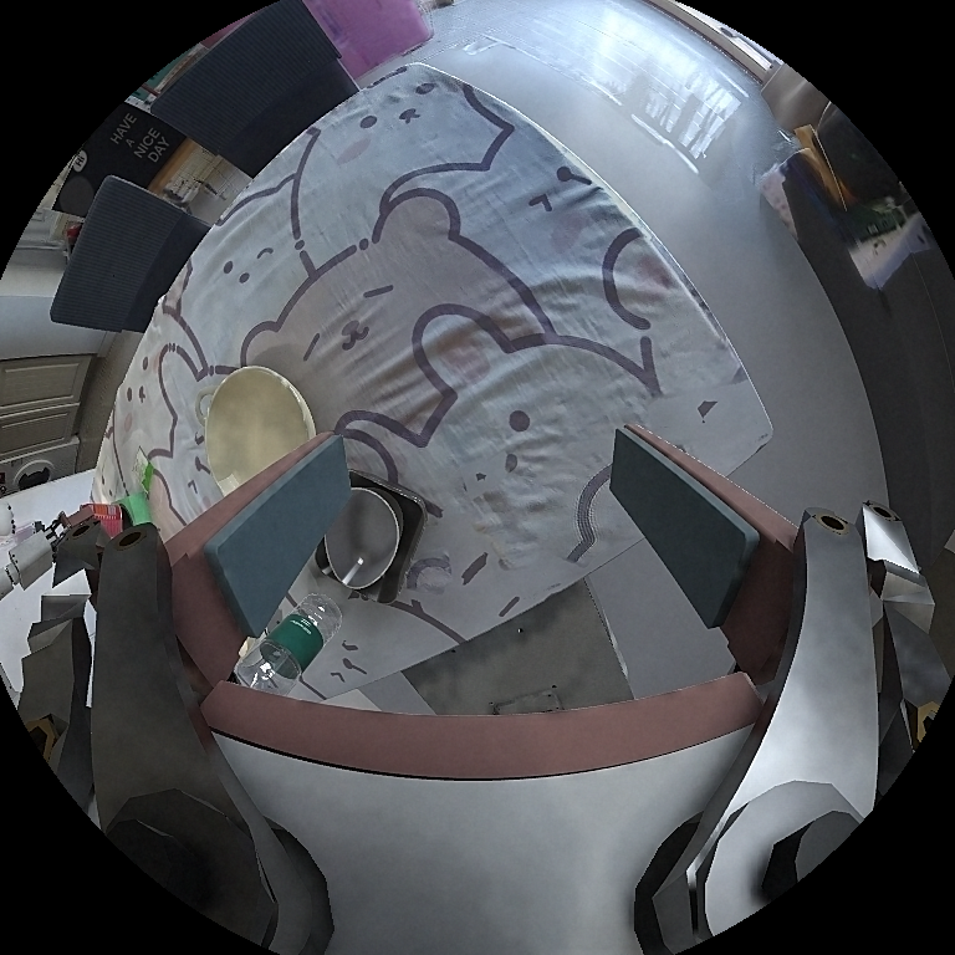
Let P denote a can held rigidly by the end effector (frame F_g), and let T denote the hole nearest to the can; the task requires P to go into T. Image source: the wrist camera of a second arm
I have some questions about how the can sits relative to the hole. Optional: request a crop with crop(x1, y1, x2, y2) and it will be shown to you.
crop(60, 440, 190, 570)
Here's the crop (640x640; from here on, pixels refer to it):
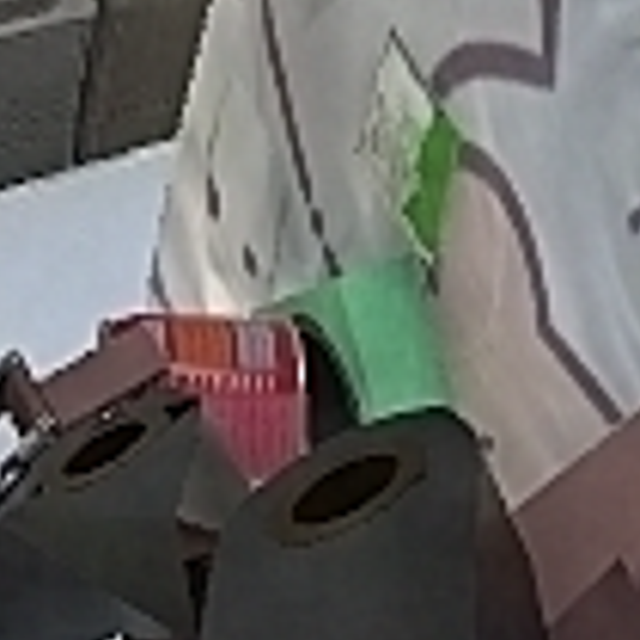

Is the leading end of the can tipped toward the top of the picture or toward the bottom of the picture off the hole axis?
Down

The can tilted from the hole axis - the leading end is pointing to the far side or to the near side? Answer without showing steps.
Near side
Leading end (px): [291, 400]
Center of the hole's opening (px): [324, 411]
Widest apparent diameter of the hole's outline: 166 px
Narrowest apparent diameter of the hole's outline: 54 px
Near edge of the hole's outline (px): [350, 401]
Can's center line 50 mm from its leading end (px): [186, 400]
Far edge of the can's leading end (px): [278, 410]
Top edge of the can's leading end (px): [288, 321]
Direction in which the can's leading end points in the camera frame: [0.34, 0.06, 0.94]

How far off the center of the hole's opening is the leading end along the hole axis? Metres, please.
Unclear at this size: probably 0.0000 to 0.0370 m. A closer look would help.
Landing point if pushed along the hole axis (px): [314, 391]
